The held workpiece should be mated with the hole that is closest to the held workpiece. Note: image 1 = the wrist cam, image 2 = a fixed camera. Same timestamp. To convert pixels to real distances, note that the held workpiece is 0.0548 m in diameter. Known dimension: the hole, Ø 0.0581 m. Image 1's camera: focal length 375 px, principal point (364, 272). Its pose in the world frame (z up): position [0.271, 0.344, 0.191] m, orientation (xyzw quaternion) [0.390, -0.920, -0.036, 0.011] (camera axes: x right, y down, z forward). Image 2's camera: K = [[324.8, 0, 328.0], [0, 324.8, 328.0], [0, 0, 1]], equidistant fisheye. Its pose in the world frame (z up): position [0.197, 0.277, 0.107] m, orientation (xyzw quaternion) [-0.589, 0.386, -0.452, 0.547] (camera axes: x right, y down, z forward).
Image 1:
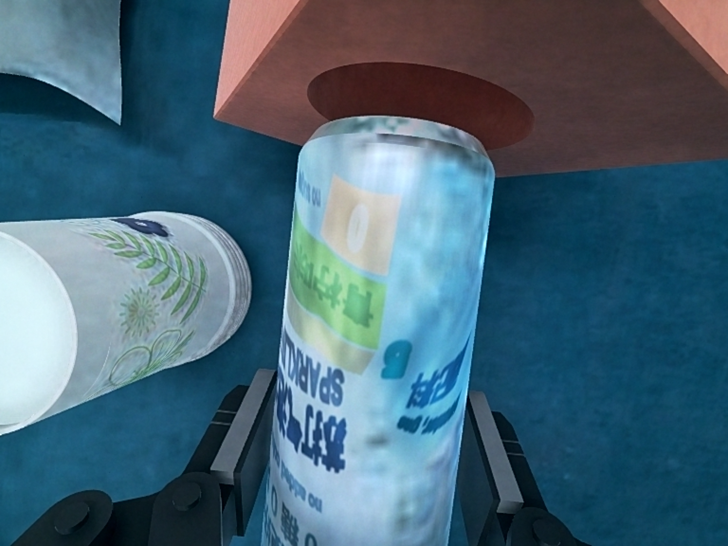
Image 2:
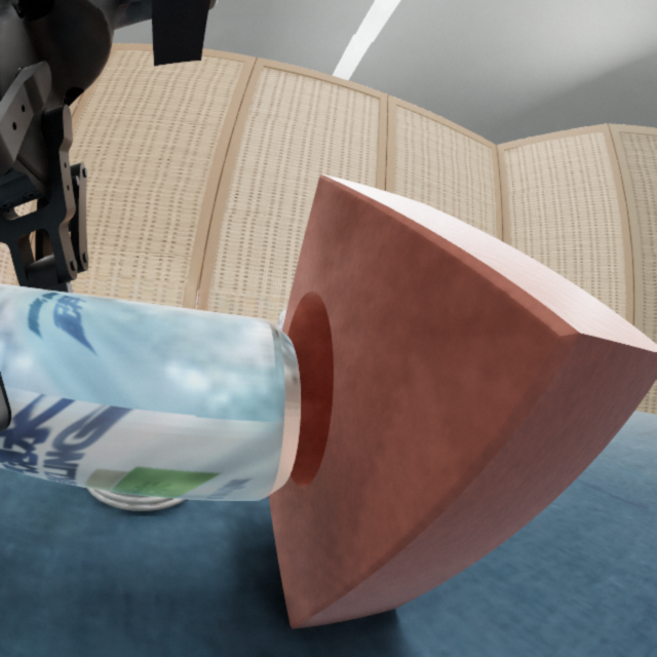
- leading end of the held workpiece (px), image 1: (397, 146)
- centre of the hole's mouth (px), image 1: (416, 118)
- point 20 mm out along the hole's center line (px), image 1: (402, 194)
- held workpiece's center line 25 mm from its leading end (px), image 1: (387, 233)
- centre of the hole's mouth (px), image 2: (299, 388)
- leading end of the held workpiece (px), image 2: (276, 410)
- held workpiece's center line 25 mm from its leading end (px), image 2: (194, 404)
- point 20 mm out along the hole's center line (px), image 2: (231, 383)
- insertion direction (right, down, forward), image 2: [0.94, 0.11, 0.32]
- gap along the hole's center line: 5.7 mm
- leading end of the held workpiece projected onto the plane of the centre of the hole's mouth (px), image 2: (294, 411)
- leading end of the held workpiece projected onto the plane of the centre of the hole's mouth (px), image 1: (401, 126)
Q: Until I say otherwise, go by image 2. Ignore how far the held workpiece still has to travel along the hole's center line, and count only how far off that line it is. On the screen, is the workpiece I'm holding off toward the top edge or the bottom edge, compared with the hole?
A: bottom
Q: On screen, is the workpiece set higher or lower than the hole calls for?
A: lower
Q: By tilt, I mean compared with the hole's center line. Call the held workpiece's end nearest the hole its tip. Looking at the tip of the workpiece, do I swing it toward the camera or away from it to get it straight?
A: Toward
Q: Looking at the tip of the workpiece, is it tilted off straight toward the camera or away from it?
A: Away
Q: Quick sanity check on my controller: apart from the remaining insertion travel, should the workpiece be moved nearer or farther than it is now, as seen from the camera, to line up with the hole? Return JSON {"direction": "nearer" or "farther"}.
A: {"direction": "nearer"}
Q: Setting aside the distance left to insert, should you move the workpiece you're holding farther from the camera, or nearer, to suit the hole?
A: Nearer
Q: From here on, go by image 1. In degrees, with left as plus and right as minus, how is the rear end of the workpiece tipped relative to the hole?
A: -4°
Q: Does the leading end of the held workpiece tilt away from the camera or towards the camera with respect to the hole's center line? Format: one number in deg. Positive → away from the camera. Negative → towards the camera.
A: +1
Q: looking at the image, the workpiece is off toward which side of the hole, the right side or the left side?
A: the left side
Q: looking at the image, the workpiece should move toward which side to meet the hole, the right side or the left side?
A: the right side
